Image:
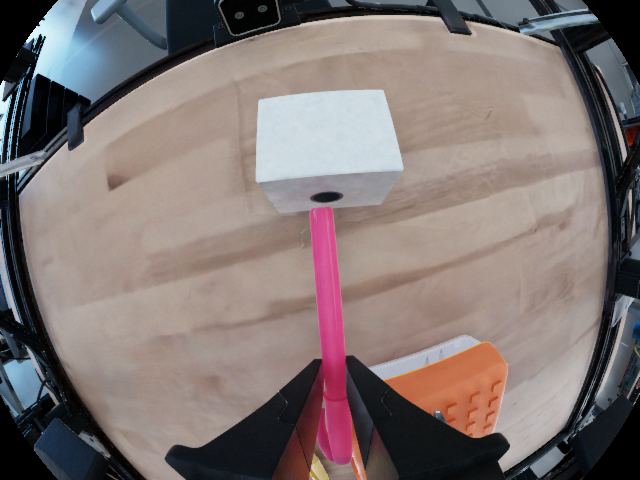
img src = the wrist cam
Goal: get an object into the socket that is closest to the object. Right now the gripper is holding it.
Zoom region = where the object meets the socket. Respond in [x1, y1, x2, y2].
[230, 140, 370, 280]
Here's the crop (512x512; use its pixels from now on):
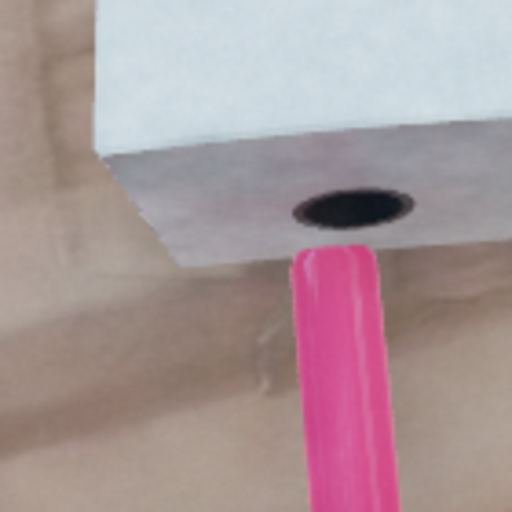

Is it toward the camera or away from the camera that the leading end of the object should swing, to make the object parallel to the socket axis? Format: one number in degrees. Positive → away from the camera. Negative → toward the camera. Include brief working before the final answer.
If it were straight, the object would be seen about 73° from end-on
It's seen about 84° from end-on
Its tail end leans 84 - 73 = 11° away from the camera, so its leading end points toward the camera
Answer: 11

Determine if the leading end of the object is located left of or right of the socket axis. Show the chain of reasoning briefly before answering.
Leading end at [332, 249], socket at [353, 210]
Gap along the axis ≈ 6.5 mm
Pushed straight in, it lands at [327, 194]
Its miss has a component of 24.7 px left
Scale that way ≈ 8.69 px/mm
Offset = 24.7 / 8.69 = 2.8 mm
Answer: left

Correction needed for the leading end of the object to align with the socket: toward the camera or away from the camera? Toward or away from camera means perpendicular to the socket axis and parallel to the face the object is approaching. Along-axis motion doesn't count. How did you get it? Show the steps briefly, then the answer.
Leading end at [332, 249], socket at [353, 210]
Gap along the axis ≈ 6.5 mm
Pushed straight in, it lands at [327, 194]
Its miss has a component of 18.1 px toward the camera
Scale that way ≈ 2.94 px/mm
Offset = 18.1 / 2.94 = 6.2 mm
Answer: away
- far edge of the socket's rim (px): [354, 226]
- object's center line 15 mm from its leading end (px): [344, 385]
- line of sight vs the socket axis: 71 deg
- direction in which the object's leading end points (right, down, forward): [-0.09, -1.00, -0.02]
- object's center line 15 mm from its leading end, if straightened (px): [343, 384]
